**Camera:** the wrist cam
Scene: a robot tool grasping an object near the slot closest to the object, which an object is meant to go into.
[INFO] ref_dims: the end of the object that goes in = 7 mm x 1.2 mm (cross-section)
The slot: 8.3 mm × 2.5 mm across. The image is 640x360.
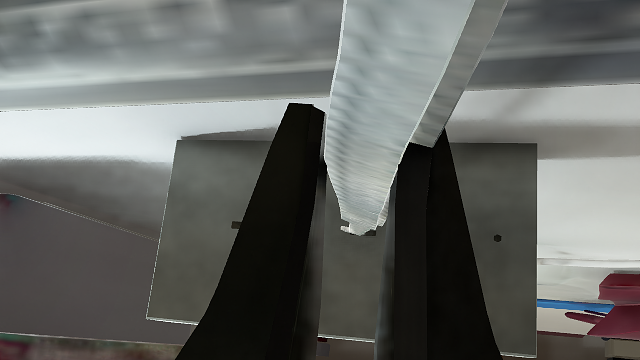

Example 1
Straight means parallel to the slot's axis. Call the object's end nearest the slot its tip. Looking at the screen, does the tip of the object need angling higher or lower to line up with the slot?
Lower
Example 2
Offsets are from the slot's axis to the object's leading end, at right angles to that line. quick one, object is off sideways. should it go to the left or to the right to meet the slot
to the right
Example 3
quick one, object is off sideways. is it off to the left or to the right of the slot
to the left
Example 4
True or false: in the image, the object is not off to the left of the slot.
False
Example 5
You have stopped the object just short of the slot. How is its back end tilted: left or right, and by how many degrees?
Right, 12°
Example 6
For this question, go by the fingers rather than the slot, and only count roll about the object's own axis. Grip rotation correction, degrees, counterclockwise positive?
+12°
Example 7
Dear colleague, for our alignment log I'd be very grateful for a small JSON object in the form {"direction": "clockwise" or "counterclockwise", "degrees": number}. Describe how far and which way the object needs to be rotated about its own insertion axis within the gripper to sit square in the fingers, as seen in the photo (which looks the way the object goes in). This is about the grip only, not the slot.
{"direction": "counterclockwise", "degrees": 12}
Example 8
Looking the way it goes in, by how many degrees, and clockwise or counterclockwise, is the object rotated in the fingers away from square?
It's rotated 12° clockwise away from square.
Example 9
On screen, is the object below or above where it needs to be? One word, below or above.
below
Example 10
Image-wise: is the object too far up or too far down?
Too far down
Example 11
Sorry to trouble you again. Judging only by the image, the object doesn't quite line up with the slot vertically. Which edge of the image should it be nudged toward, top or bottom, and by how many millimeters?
Top, 1.2 mm
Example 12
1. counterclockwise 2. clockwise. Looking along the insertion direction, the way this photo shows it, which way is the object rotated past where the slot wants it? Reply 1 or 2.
2
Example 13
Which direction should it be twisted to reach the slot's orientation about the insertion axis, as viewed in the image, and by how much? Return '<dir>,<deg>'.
counterclockwise,12
